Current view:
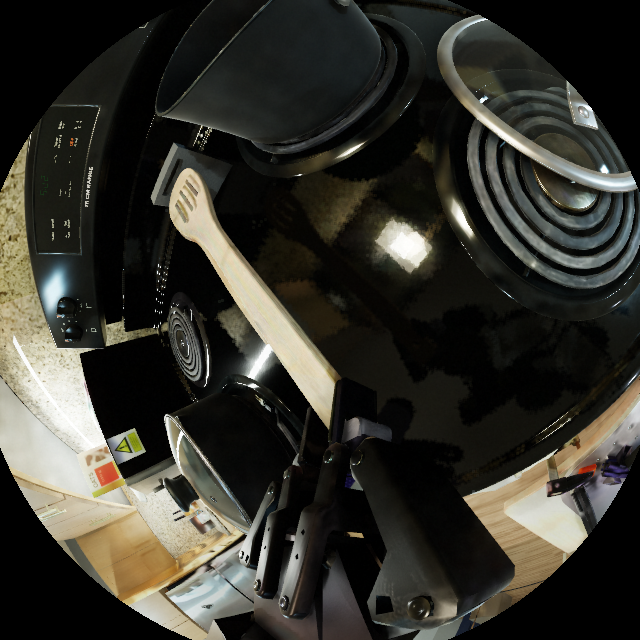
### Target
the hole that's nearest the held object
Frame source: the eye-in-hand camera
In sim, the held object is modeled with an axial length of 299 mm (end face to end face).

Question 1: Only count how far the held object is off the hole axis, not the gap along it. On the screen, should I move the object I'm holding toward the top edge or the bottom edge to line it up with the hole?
top
